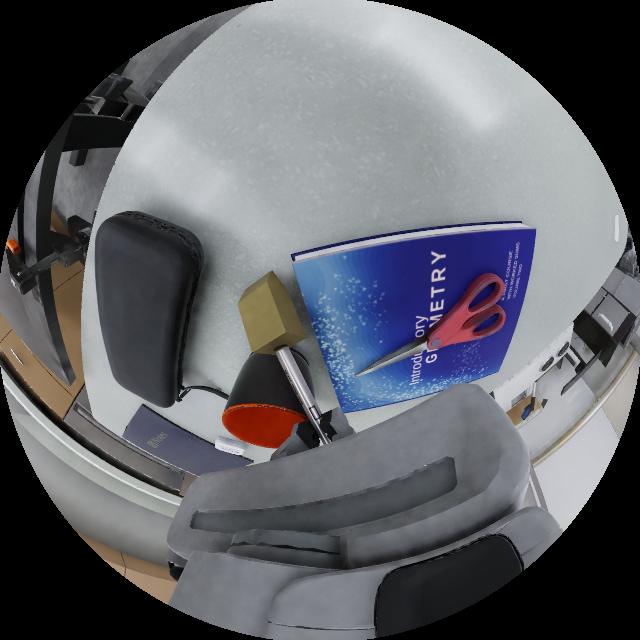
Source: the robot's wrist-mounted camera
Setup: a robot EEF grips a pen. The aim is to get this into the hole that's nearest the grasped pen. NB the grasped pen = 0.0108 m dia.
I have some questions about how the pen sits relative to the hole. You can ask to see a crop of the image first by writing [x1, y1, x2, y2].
[220, 310, 320, 410]
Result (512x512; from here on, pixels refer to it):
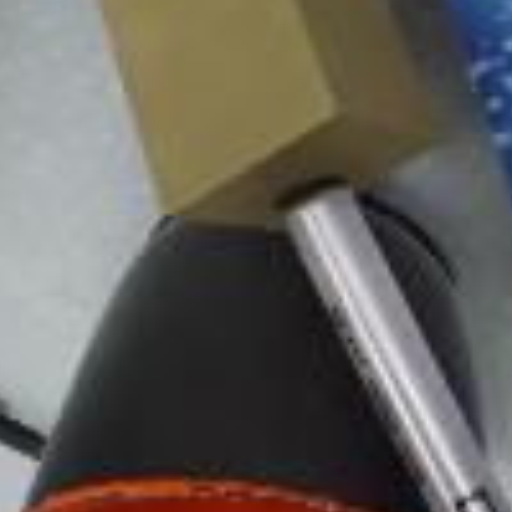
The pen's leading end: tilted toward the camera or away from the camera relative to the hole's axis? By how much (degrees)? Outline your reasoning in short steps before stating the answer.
If it were straight, the pen would be seen about 72° from end-on
It's seen about 82° from end-on
Its tail end leans 82 - 72 = 10° away from the camera, so its leading end points toward the camera
So: Toward, 10°
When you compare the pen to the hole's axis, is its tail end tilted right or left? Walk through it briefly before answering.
Leading end at (314, 200)
30 mm back along its center line: (404, 381)
If it were straight, that would be at (389, 386)
The difference has a component of 16.6 px right
At about 6.88 px/mm, that's 16.6 / 6.88 = 2.4 mm
Its tail end leans asin(2.4 / 30) = 5° that way, so its leading end points left
So: Right
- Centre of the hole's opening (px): (309, 193)
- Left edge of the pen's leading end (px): (282, 215)
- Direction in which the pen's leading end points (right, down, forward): [-0.45, -0.87, 0.18]
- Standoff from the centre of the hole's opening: 2.8 mm
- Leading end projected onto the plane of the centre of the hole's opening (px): (308, 183)
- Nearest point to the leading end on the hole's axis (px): (315, 210)
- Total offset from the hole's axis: 4.8 mm
